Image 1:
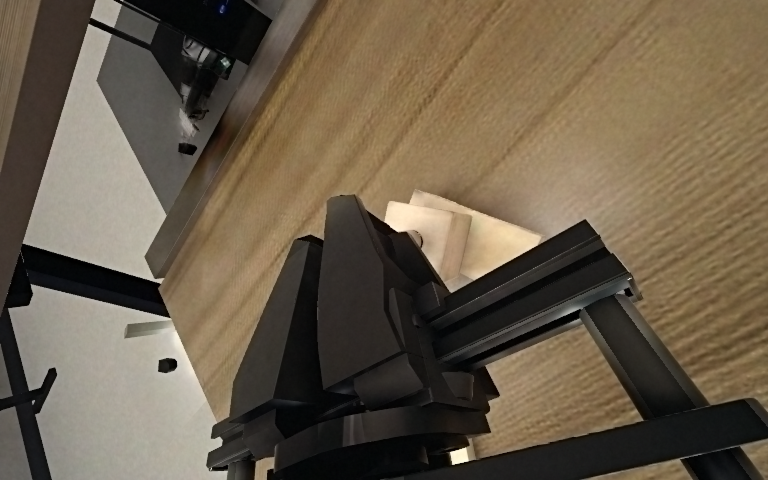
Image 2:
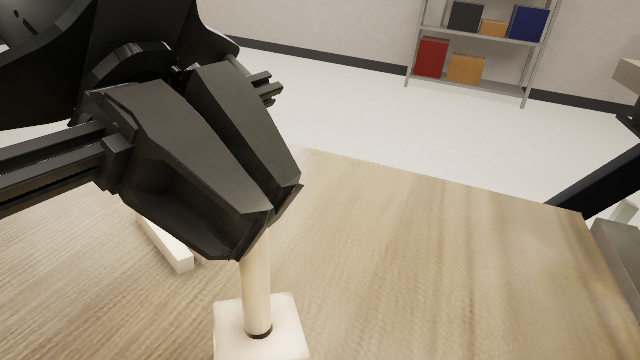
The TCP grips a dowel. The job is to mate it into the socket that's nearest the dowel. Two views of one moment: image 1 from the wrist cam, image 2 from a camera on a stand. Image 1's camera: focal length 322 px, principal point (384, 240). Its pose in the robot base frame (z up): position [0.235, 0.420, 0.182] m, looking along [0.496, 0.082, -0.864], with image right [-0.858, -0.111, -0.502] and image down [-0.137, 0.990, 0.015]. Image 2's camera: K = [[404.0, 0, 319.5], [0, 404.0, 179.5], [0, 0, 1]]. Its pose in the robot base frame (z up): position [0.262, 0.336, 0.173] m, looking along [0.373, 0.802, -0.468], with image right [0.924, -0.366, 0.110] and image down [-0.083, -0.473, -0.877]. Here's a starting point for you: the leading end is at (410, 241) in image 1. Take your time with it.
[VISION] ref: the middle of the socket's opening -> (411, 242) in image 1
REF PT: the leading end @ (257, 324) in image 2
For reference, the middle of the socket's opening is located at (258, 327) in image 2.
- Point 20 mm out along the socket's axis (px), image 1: (387, 243)
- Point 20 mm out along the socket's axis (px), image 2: (260, 282)
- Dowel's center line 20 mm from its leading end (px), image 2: (254, 278)
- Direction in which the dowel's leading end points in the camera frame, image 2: [-0.03, 0.89, 0.45]
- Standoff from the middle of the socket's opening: 1.6 mm
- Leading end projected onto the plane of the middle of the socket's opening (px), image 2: (257, 328)
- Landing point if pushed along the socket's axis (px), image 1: (412, 241)
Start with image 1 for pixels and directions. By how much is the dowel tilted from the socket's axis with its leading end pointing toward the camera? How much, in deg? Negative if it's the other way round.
-3
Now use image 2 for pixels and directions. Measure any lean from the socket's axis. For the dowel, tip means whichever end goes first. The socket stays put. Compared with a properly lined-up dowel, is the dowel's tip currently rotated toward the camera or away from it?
The tip is rotated 2° toward the camera.
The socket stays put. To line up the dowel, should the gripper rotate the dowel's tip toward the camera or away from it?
Rotate the tip 2° away from the camera.
